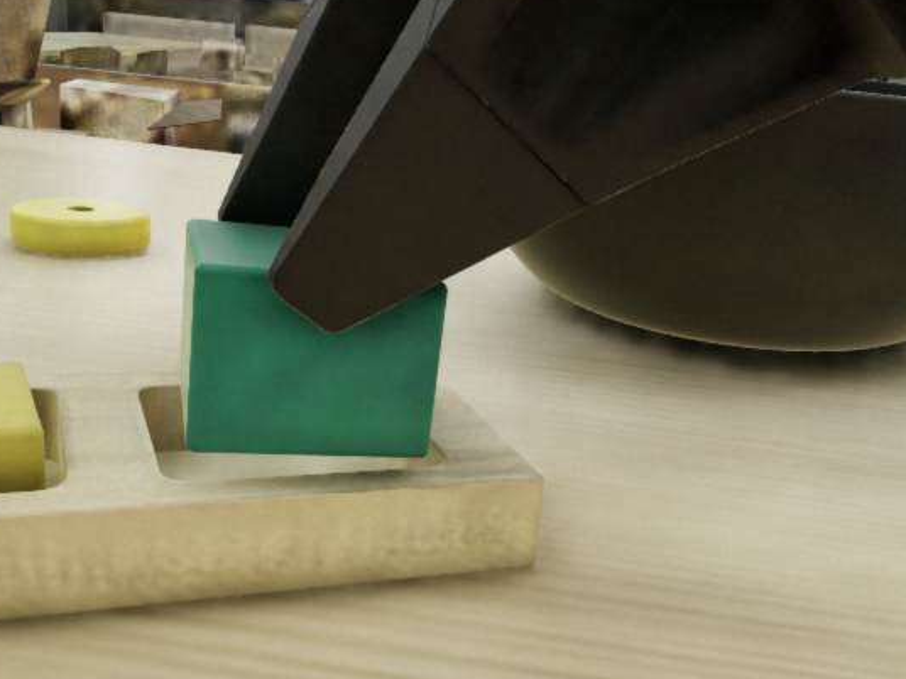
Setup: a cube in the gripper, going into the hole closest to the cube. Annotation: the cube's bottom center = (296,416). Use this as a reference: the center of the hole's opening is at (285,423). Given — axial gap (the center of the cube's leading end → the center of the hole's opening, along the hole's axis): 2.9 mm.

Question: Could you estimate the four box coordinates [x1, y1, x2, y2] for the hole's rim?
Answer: [135, 378, 453, 482]
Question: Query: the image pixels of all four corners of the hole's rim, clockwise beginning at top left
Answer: (135,385), (377,378), (453,465), (162,482)
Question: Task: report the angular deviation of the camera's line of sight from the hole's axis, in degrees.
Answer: 69.9
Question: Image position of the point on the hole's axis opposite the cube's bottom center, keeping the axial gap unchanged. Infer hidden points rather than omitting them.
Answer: (286,405)
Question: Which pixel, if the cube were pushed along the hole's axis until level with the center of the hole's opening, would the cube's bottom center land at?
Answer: (296,435)
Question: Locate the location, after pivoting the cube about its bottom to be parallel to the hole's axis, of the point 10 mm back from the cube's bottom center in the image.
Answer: (298,350)
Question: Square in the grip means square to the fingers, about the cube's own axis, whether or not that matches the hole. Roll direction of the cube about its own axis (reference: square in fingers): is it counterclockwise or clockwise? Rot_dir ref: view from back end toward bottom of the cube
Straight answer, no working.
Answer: clockwise
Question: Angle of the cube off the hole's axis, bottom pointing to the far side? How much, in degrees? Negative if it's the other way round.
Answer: -1.1
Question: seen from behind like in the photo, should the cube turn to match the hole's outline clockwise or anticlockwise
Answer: anticlockwise
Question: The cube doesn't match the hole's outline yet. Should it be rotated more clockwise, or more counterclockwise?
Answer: It should be rotated more counterclockwise.
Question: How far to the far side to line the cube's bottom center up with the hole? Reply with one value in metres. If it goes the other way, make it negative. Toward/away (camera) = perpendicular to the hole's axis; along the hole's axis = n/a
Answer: 0.005
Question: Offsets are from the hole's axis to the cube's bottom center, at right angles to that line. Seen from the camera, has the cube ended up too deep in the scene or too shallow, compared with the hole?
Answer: Too shallow
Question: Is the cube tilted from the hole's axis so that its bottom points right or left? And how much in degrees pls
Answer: 2.7° left
